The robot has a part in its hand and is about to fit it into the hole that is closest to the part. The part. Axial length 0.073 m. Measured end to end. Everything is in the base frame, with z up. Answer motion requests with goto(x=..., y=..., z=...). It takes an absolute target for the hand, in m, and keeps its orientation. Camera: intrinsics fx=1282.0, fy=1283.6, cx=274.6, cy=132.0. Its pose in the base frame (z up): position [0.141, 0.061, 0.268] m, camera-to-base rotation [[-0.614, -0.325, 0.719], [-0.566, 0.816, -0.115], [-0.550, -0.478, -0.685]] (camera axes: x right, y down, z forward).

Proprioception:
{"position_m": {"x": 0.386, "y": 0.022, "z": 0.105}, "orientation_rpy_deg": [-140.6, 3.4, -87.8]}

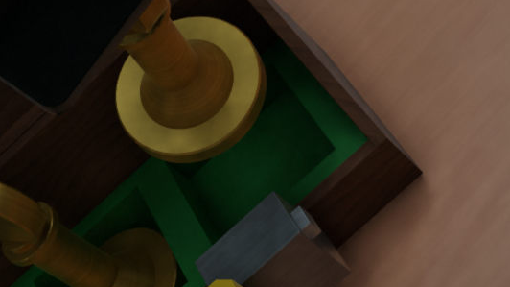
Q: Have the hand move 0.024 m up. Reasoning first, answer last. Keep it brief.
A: Now at {"x": 0.386, "y": 0.022, "z": 0.105}
Move by {"x": 0.000, "y": 0.000, "z": 0.024}
x: 0.386 + 0.000 = 0.386
y: 0.022 + 0.000 = 0.022
z: 0.105 + 0.024 = 0.129
So: goto(x=0.386, y=0.022, z=0.129)
